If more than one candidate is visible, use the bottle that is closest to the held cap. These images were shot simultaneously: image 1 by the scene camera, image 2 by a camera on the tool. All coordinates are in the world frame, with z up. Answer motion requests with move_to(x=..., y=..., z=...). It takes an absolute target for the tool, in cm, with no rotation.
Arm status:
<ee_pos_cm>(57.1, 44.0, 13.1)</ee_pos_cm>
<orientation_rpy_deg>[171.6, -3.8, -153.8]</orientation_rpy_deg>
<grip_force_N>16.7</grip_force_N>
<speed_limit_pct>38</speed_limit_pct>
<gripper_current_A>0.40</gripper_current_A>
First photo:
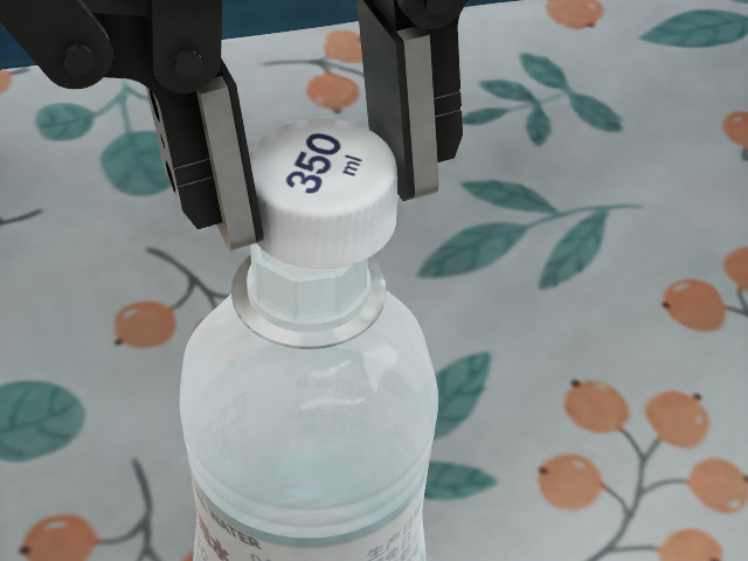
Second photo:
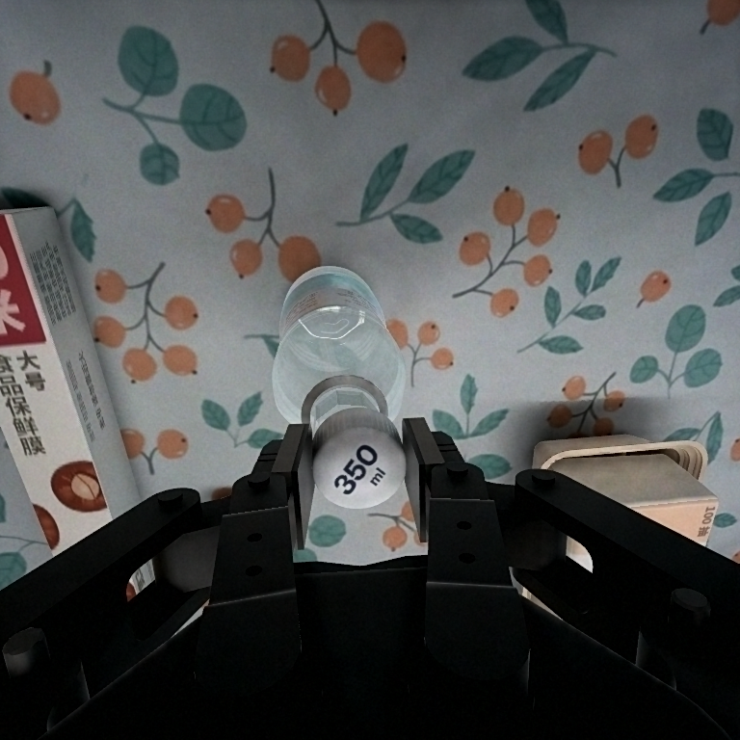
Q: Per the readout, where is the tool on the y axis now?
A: 44.0

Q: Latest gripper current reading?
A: 0.40 A

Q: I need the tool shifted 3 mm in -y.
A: move_to(x=57.1, y=43.7, z=13.1)
